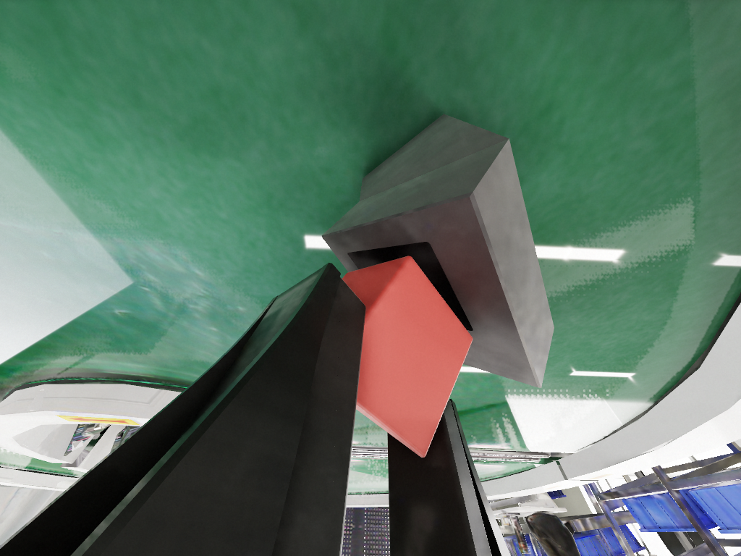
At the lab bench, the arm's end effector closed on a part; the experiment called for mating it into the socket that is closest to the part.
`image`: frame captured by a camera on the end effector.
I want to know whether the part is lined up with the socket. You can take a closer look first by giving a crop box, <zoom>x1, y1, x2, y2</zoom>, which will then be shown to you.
<zoom>310, 180, 520, 390</zoom>
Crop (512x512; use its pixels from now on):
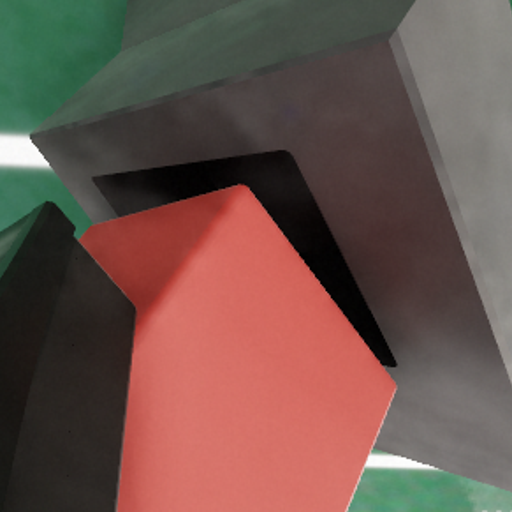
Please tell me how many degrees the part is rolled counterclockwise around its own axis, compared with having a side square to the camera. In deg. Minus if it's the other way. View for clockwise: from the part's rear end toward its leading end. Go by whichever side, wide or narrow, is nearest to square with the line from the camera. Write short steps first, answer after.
Across its leading end, its midline runs from [152, 205] to [293, 373]
Square to the camera, that would run from [128, 230] to [337, 366]
So it's rolled about 33° clockwise
=> -33
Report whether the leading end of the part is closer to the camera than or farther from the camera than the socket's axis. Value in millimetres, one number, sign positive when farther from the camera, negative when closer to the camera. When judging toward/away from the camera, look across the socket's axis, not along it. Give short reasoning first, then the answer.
Leading end at [228, 295], socket at [233, 265]
Gap along the axis ≈ 3.6 mm
Pushed straight in, it lands at [240, 277]
Its miss has a component of 5.7 px farther from the camera
Scale that way ≈ 3.5 px/mm
Offset = 5.7 / 3.5 = 1.6 mm
=> 1.6
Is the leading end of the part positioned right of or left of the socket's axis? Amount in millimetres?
right, 1.8 mm
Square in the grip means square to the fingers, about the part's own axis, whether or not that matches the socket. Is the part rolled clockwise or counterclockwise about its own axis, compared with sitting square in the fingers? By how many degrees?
counterclockwise, 5°
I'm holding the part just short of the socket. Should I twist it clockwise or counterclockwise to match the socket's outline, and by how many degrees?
Clockwise, 9 degrees.
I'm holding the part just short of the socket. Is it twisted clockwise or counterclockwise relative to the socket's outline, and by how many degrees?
Counterclockwise, 9 degrees.
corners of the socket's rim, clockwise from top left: [89, 177], [289, 148], [399, 368], [201, 331]
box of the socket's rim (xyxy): [89, 148, 399, 368]
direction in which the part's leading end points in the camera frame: [0.55, -0.69, 0.47]
